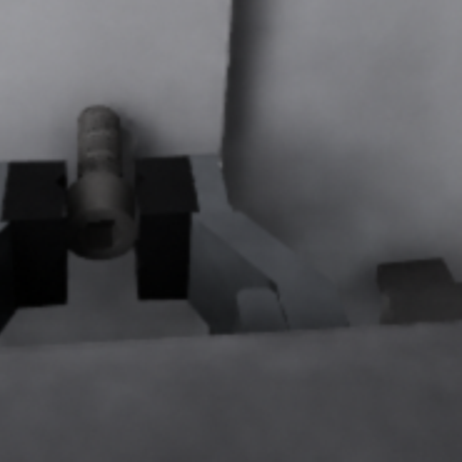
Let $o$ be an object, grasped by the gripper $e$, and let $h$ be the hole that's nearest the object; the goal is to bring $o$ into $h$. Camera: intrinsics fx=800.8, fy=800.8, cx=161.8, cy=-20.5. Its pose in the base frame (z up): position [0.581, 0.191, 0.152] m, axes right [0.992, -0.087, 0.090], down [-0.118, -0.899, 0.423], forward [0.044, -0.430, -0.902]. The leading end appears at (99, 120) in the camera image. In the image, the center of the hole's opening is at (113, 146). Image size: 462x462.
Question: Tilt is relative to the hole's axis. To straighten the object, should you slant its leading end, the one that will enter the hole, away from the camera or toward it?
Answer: away

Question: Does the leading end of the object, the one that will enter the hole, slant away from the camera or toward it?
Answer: toward

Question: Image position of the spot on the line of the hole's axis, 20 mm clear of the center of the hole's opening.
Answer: (117, 214)

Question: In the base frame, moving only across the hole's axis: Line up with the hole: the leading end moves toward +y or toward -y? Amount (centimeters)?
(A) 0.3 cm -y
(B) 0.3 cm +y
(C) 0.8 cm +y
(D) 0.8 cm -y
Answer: D

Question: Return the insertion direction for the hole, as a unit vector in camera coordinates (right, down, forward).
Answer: [-0.09, -0.42, 0.90]

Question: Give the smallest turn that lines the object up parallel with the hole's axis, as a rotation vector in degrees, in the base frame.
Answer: [-6, 1, 0]

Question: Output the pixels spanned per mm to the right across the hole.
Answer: 5.0

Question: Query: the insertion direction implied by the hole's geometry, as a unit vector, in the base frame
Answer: [0.00, 0.00, -1.00]

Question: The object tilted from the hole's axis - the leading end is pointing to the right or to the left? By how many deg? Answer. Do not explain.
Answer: Right, 1 degree

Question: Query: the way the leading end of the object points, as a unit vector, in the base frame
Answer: [0.02, 0.10, -0.99]

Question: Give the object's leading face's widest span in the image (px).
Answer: 42 px

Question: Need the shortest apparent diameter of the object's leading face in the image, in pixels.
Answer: 32 px

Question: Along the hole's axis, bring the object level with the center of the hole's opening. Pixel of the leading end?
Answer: (98, 114)

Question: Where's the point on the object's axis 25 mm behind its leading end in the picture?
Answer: (100, 219)

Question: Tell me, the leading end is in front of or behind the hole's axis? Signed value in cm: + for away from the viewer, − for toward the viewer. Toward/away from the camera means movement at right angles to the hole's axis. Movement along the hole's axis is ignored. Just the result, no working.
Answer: -0.8

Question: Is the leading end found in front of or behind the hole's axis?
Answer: In front

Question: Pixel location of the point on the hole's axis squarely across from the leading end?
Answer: (113, 151)

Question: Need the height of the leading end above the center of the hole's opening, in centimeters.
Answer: 0.2 cm

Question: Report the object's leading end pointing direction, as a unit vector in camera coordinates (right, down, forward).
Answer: [-0.08, -0.52, 0.85]
